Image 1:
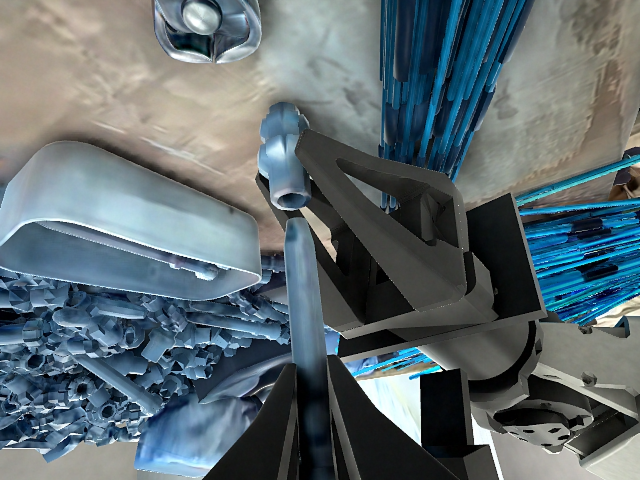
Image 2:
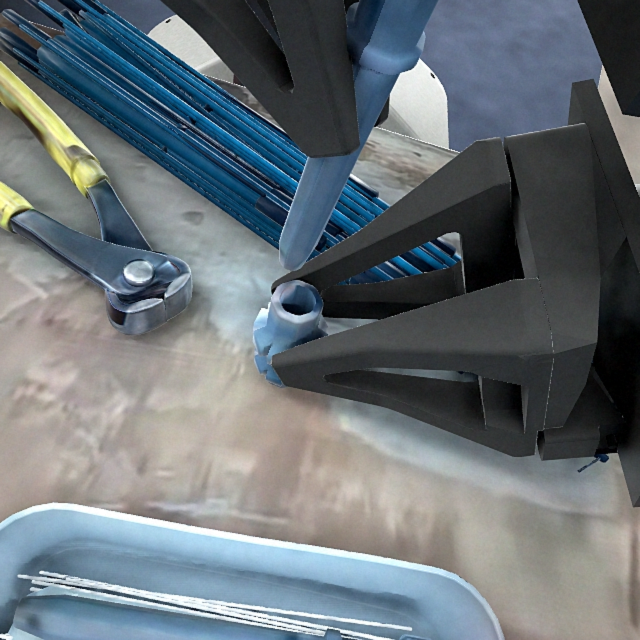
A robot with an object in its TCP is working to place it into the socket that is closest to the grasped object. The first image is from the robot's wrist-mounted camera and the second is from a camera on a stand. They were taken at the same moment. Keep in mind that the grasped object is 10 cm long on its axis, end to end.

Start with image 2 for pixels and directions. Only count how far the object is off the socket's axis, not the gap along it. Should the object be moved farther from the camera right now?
No
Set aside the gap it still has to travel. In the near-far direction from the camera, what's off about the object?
It's too far from the camera.
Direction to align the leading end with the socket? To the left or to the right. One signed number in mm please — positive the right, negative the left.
4
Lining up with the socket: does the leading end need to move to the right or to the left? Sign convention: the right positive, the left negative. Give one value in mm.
4
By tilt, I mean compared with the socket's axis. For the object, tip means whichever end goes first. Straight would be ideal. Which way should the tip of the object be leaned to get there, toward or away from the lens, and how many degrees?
Toward the lens, 5°
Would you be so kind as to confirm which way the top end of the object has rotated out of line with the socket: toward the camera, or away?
Toward
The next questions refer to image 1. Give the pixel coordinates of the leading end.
(296, 220)
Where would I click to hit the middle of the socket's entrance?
(291, 200)
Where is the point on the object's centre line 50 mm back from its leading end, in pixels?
(311, 376)
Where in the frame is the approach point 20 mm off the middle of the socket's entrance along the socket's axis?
(296, 250)
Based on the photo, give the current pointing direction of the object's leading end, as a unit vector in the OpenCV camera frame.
[-0.11, -0.95, 0.28]
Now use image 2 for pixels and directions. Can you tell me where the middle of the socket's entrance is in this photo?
(297, 300)
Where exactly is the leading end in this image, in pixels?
(291, 260)
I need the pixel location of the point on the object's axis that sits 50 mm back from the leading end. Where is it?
(343, 134)
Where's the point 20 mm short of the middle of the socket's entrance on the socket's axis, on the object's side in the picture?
(308, 256)
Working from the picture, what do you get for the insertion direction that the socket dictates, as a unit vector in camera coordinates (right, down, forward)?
[-0.16, 0.54, 0.82]
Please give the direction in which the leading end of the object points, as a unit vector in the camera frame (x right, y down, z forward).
[-0.26, 0.44, 0.86]
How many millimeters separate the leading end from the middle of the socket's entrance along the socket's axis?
12 mm
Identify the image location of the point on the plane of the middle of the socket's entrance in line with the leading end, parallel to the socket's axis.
(286, 285)
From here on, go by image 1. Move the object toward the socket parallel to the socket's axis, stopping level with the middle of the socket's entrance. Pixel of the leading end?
(293, 191)
